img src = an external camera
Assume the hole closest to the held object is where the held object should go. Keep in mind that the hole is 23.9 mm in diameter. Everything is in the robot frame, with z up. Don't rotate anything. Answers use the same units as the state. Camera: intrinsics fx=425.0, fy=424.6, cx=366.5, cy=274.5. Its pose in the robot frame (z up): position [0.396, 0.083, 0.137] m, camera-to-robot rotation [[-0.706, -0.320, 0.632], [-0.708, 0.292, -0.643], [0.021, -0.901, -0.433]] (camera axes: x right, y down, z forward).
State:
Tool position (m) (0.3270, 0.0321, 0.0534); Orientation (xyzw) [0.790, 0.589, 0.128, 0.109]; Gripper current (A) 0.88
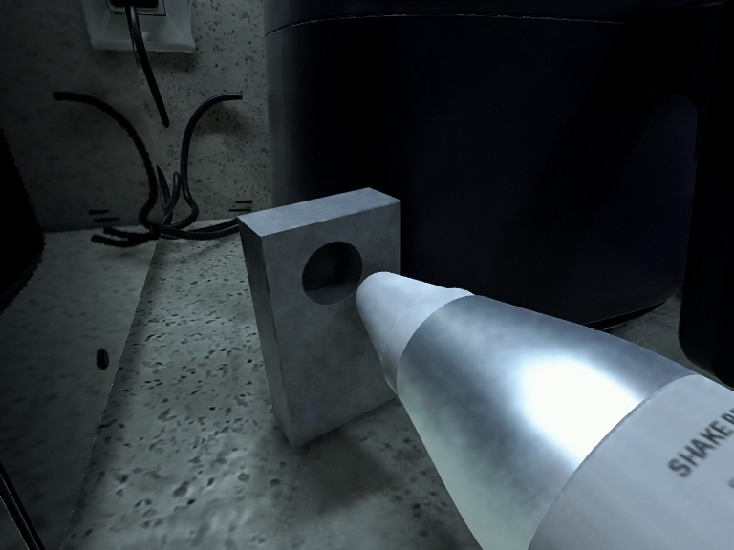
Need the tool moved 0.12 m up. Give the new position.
(0.3270, 0.0321, 0.1734)
